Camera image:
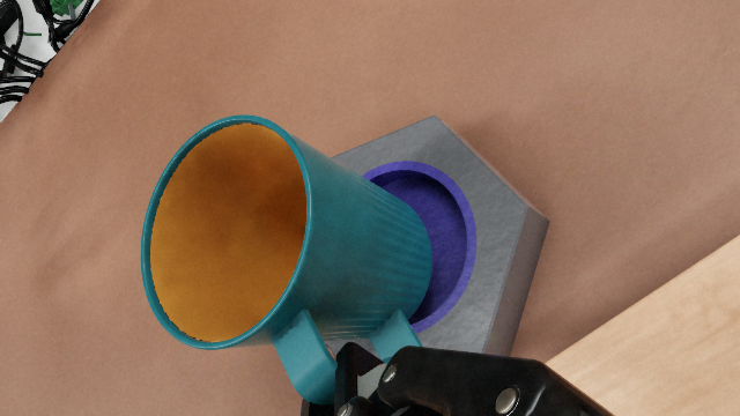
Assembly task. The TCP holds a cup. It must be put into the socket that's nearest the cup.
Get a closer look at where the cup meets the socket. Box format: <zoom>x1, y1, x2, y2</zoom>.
<zoom>220, 40, 590, 410</zoom>
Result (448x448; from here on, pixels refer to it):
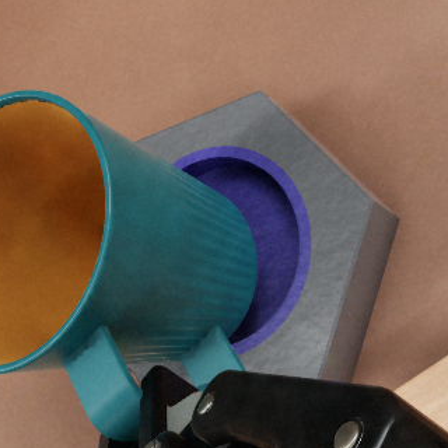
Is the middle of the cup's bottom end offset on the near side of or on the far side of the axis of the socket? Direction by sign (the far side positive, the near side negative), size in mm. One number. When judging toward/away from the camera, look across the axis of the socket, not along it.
+9.9
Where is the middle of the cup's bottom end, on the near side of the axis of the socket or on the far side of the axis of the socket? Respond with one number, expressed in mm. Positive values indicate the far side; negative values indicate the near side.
+9.9
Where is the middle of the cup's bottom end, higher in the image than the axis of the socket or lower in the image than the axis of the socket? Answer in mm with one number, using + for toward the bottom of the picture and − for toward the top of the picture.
+11.4
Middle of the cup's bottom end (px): (180, 271)
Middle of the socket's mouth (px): (209, 249)
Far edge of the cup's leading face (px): (116, 252)
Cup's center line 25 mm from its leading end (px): (144, 262)
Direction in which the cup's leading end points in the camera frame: [0.53, 0.21, 0.82]
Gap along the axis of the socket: 0.2 mm
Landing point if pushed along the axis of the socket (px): (181, 271)
